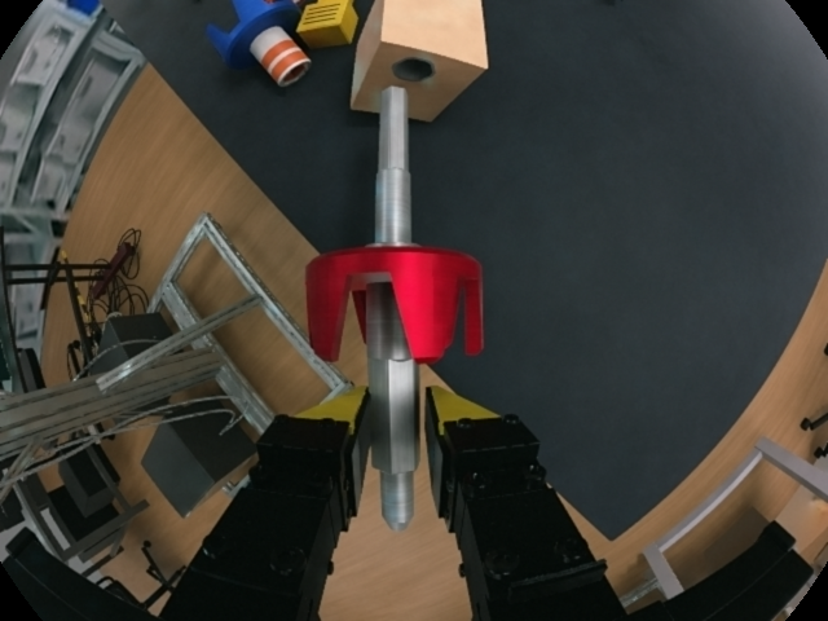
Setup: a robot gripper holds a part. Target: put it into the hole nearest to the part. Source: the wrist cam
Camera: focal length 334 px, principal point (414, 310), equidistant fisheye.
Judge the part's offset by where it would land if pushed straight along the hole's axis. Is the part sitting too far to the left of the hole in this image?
Yes
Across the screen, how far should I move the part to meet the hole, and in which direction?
7.3 mm to the right
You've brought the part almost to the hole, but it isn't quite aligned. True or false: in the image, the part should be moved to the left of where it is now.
False
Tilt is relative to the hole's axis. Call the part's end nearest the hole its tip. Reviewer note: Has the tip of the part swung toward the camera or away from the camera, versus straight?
The tip has swung 6.1° away from the camera.
